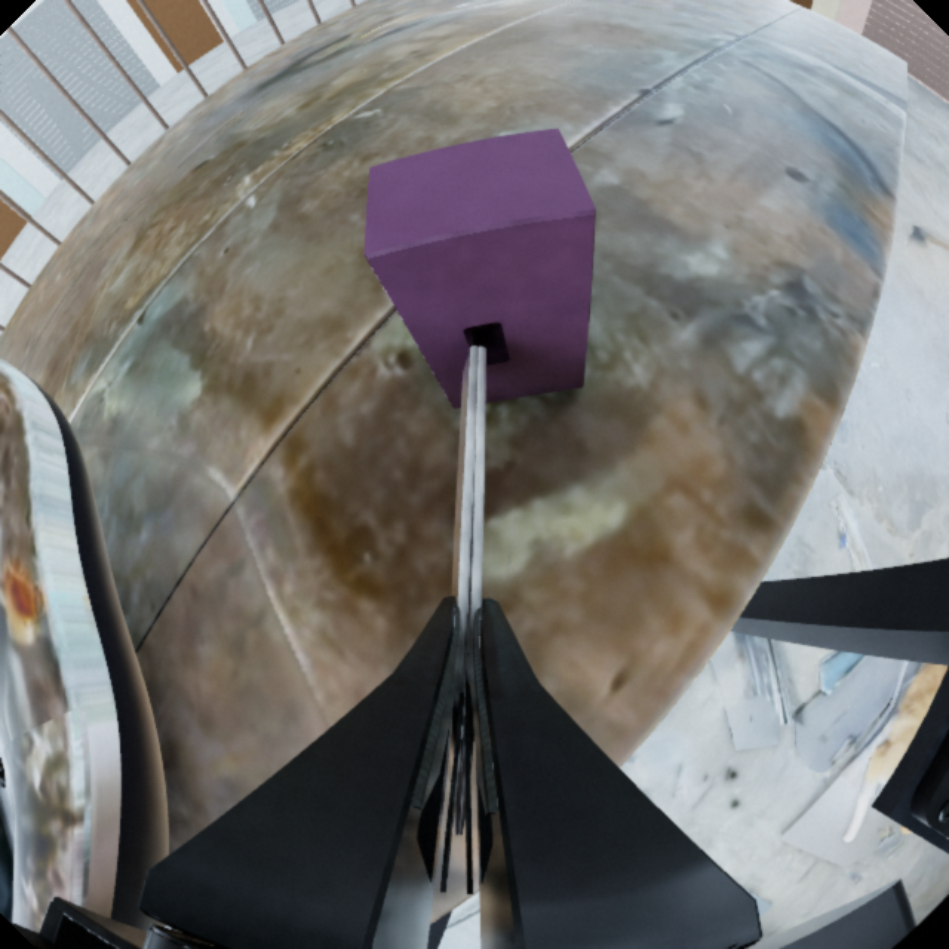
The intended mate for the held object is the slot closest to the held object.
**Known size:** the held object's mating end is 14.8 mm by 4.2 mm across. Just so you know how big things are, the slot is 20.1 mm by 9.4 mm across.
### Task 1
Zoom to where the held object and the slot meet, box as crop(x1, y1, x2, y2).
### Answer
crop(180, 230, 550, 600)
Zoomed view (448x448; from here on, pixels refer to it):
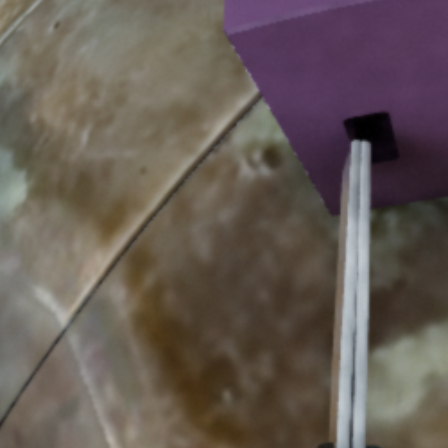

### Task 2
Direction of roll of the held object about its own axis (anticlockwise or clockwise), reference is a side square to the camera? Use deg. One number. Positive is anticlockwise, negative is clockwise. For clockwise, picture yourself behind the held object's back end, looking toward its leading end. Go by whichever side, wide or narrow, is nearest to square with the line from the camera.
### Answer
-8

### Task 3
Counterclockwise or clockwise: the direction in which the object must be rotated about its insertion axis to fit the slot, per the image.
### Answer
counterclockwise

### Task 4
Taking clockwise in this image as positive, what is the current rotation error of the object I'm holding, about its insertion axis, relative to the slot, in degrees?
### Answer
+19°

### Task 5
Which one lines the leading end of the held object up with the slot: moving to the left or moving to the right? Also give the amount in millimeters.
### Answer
4.0 mm right

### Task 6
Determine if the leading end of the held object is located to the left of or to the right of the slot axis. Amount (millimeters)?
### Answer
4.0 mm left

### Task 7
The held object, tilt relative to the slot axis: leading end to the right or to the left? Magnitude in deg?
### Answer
8 deg right

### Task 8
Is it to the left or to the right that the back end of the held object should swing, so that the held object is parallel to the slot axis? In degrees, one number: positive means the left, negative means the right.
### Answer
-8

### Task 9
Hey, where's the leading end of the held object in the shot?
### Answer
(356, 156)

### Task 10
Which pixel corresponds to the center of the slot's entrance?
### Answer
(372, 140)

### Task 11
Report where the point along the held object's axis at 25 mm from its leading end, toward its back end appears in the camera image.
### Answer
(352, 269)

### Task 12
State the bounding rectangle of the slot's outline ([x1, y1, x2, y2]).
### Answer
[341, 110, 399, 166]

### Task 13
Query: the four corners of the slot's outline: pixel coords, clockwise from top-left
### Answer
(341, 119), (388, 110), (399, 159), (359, 166)

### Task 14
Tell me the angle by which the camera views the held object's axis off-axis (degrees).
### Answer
60

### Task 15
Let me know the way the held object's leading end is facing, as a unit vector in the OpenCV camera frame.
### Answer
[0.03, -0.96, 0.26]

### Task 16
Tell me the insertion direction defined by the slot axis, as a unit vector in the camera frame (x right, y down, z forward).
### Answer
[-0.11, -0.96, 0.27]

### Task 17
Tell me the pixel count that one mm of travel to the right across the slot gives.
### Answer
4.7

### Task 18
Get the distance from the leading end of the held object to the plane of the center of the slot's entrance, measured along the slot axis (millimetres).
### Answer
3.7

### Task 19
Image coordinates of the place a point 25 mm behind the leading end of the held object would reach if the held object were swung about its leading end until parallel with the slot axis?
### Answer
(370, 268)

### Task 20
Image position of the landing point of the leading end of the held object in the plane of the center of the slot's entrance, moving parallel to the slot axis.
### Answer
(354, 142)

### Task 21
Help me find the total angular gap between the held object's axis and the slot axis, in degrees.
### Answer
8
